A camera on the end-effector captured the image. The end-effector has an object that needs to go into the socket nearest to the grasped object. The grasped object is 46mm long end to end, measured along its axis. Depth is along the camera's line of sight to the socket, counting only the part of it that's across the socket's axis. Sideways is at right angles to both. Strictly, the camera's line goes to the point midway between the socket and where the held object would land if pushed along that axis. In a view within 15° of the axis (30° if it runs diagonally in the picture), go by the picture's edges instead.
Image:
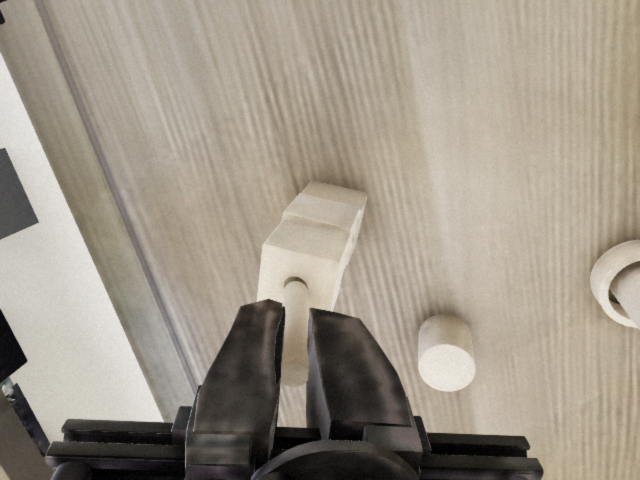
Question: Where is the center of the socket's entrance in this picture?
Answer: (295, 287)
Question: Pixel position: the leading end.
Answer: (295, 290)
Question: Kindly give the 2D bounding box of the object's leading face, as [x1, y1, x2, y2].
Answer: [284, 280, 307, 300]
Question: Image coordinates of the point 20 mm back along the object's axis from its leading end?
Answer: (295, 321)
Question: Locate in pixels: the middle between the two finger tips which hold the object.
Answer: (295, 338)
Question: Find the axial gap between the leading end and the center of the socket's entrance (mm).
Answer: 2.6
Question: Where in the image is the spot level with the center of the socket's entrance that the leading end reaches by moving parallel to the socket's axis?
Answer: (297, 287)
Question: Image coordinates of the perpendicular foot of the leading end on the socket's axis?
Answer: (293, 291)
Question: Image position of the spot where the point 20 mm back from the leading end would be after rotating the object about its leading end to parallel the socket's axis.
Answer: (279, 320)
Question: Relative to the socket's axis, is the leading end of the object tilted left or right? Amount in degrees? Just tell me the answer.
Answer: 13° left
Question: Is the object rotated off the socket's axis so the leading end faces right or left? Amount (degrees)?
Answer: 13° left
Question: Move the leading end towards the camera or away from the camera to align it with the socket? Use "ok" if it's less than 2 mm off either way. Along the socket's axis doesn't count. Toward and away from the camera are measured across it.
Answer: ok
